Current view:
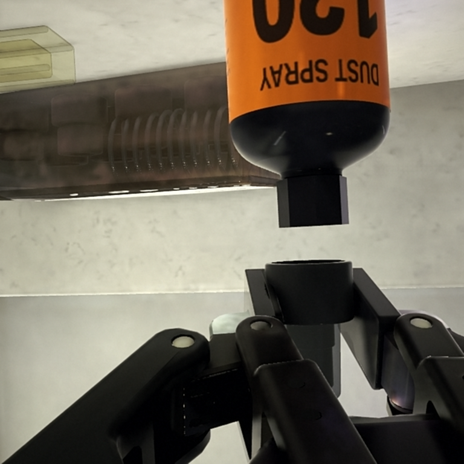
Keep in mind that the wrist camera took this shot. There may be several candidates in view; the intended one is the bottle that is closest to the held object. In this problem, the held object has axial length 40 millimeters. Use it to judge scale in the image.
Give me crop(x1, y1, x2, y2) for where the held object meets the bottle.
crop(190, 200, 430, 440)
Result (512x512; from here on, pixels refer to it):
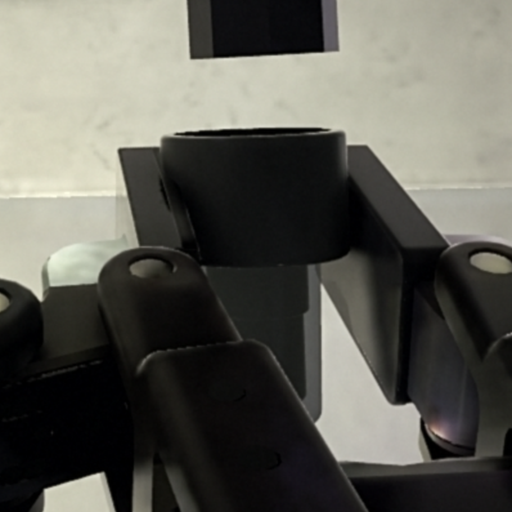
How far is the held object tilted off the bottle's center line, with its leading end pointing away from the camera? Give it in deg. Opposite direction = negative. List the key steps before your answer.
Leading end at (251, 131)
20 mm back along its center line: (257, 274)
If it were straight, that would be at (259, 273)
The difference has a component of 0.7 px toward the camera
At about 1.41 px/mm, that's 0.7 / 1.41 = 0.5 mm
Its tail end leans asin(0.5 / 20) = 1° that way, so its leading end points away from the camera
Final answer: 1
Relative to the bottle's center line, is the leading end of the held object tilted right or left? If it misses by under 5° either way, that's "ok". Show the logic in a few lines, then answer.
Leading end at (251, 131)
20 mm back along its center line: (257, 274)
If it were straight, that would be at (259, 273)
The difference has a component of 2.3 px left
At about 7.16 px/mm, that's 2.3 / 7.16 = 0.3 mm
Its tail end leans asin(0.3 / 20) = 1° that way, so its leading end points right
Final answer: ok
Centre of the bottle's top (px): (263, 55)
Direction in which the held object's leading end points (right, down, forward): [-0.04, -1.00, 0.01]
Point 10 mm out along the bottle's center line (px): (267, 126)
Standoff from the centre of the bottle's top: 10.6 mm
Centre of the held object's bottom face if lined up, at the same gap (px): (267, 131)
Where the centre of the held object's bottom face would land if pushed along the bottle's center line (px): (247, 56)
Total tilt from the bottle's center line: 2°
